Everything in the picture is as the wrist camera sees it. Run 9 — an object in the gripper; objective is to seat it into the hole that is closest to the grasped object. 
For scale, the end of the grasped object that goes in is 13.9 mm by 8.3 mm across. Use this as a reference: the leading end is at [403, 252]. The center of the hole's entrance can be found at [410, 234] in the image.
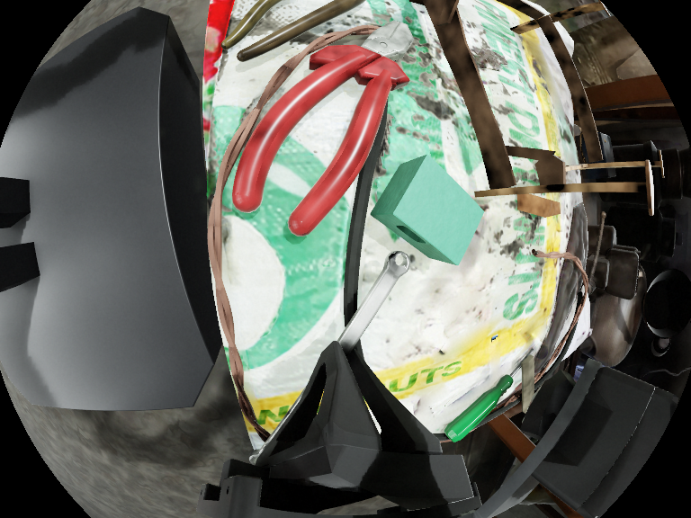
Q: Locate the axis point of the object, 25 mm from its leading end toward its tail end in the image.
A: [380, 290]

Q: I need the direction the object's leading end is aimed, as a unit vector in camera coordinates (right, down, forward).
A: [0.53, -0.85, -0.02]

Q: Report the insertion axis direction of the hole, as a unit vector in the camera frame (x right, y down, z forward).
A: [0.52, -0.86, 0.02]

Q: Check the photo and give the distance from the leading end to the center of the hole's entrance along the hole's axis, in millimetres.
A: 12.9

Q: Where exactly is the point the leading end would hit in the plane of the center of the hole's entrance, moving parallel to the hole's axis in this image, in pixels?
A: [414, 233]

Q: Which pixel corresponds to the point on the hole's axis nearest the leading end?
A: [400, 252]

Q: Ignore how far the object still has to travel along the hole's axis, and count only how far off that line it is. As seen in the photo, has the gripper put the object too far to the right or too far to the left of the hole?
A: It has put it too far to the right.

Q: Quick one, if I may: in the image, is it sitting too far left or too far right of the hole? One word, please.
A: right

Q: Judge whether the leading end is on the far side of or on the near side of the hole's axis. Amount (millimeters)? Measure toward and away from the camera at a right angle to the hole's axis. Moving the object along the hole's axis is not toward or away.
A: Hard to tell from this view: probably between 11.0 mm to the near side and 0.0 mm. I'd look again from closer, or from another side.

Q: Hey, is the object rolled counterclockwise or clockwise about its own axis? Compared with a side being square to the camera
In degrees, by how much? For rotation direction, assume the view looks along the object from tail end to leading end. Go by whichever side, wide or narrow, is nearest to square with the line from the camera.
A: 15° clockwise

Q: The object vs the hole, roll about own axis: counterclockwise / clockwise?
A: Counterclockwise

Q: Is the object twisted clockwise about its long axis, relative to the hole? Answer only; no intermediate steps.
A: No

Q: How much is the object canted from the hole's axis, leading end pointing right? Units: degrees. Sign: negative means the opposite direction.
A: 1
